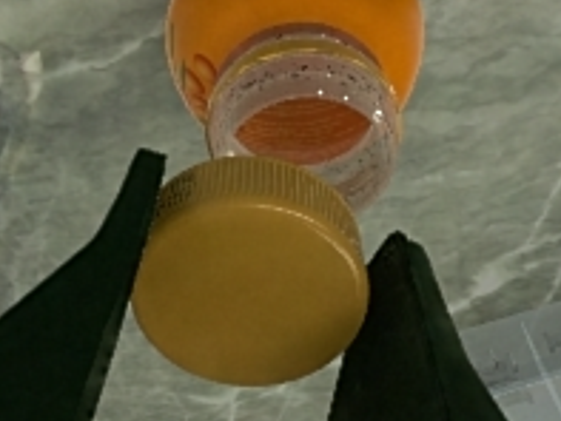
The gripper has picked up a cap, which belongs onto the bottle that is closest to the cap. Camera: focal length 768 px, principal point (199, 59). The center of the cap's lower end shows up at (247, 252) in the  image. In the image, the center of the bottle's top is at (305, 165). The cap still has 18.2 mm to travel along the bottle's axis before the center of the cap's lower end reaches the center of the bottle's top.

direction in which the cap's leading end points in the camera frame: [0.07, -0.40, 0.91]
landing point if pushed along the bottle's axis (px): (247, 186)
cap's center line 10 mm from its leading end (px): (247, 289)
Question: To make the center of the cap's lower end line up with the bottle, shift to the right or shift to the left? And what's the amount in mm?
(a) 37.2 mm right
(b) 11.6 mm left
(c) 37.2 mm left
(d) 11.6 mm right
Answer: d
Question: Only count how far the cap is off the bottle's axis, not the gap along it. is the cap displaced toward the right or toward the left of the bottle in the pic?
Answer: toward the left
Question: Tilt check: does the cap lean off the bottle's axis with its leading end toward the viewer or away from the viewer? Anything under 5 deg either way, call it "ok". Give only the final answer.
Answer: away
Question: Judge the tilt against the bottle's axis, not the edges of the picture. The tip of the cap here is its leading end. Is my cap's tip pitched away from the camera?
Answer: Yes.
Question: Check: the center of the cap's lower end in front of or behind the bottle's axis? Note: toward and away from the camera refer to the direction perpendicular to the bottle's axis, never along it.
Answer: behind
